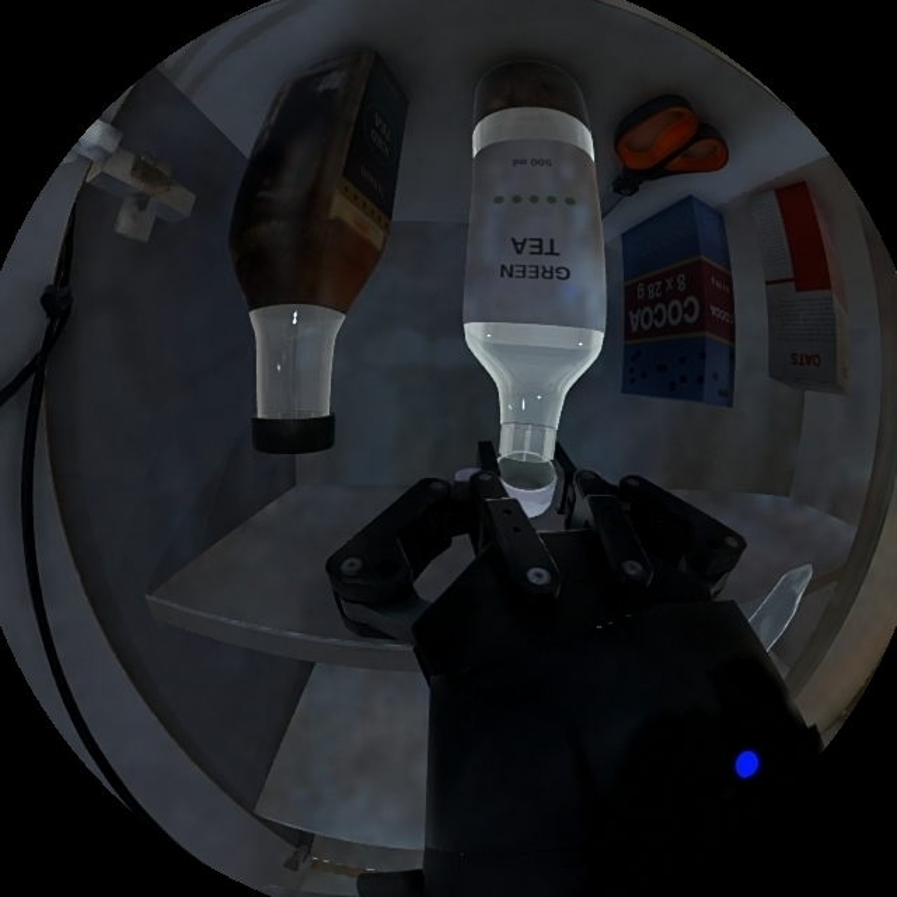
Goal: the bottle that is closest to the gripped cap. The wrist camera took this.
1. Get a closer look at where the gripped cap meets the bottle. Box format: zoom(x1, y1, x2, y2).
zoom(460, 420, 610, 570)
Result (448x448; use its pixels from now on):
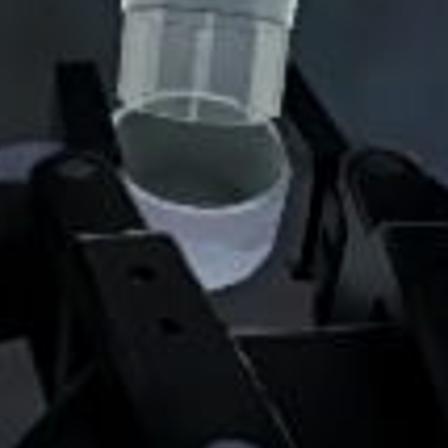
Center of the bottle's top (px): (198, 106)
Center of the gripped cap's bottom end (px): (196, 148)
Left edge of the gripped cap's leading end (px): (100, 134)
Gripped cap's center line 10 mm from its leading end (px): (188, 196)
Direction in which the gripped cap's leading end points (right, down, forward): [-0.01, -0.81, -0.58]
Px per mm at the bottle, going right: 6.5
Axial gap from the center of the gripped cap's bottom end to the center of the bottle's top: 6.5 mm
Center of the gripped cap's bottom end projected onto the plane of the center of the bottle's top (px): (201, 106)
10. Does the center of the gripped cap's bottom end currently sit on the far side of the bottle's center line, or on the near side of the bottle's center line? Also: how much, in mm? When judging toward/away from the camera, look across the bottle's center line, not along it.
Hard to tell from this view: probably between 4.0 mm to the near side and 10.0 mm to the far side. A closer look or another angle would help.
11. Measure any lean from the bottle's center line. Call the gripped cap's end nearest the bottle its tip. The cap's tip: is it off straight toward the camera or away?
Toward, by 25°.
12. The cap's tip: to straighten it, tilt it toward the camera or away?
Away, by 25°.
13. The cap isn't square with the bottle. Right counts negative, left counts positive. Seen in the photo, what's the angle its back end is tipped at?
2°
